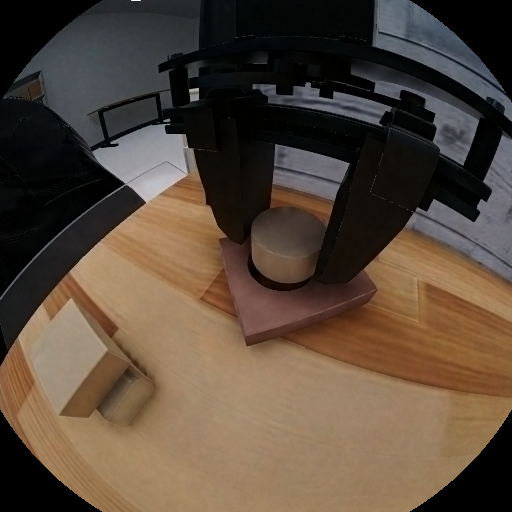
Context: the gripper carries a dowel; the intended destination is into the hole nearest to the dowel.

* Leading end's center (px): (286, 255)
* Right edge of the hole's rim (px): (314, 267)
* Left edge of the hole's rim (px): (248, 257)
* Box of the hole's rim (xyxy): [247, 239, 314, 291]
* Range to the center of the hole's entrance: 8.4 cm
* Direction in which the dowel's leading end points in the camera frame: [0.00, 0.66, 0.75]
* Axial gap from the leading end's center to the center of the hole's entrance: 3 mm
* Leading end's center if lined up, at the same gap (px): (282, 256)
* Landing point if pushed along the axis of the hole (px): (285, 261)
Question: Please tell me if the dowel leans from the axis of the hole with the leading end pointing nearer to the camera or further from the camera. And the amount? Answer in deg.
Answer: Further, 1 deg
